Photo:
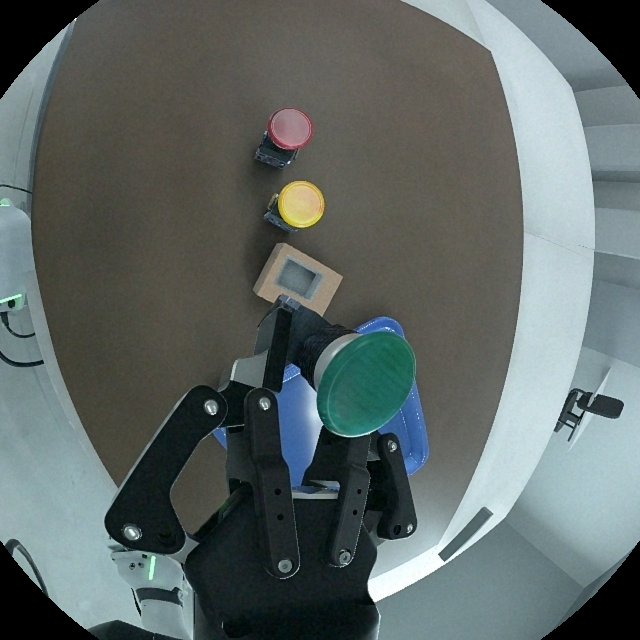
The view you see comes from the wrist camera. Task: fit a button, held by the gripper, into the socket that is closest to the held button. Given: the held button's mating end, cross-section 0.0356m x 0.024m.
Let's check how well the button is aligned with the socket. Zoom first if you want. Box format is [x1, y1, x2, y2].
[150, 200, 450, 500]
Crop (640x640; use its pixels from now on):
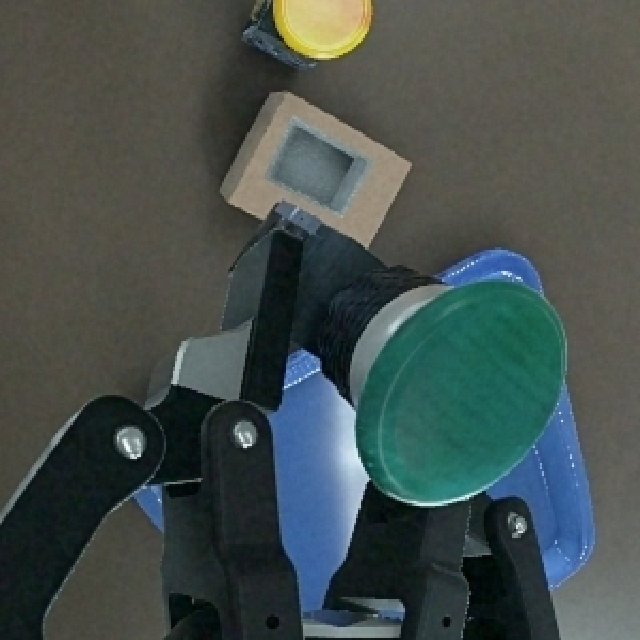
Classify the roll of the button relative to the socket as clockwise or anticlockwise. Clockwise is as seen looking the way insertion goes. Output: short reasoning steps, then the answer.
Across its leading end, its midline runs from [275, 305] to [325, 238]
Matched to the socket, that would run from [282, 308] to [319, 234]
So it's rolled about 11° clockwise
Answer: Clockwise
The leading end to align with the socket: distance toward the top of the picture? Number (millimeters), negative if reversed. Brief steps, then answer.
Leading end at [300, 272], socket at [318, 168]
Gap along the axis ≈ 103.7 mm
Pushed straight in, it lands at [243, 207]
Its miss has a component of 34.6 px toward the bottom of the picture
Scale that way ≈ 2.24 px/mm
Offset = 34.6 / 2.24 = 15.4 mm
Answer: 15.4
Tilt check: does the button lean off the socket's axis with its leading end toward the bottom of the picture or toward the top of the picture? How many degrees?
Up, 1°
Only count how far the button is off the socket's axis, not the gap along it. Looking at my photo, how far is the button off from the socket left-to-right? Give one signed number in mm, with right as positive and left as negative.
-34.5 mm
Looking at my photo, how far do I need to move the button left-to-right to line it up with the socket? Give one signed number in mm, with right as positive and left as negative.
+34.5 mm
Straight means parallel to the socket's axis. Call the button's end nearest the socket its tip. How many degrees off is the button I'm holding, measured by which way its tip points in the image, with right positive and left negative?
-5°
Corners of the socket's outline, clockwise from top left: [295, 120], [368, 161], [340, 214], [266, 176]
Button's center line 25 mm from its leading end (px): [337, 301]
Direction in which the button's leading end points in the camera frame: [-0.43, -0.25, 0.87]
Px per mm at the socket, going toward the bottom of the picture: 2.2
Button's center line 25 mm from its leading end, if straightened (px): [328, 301]
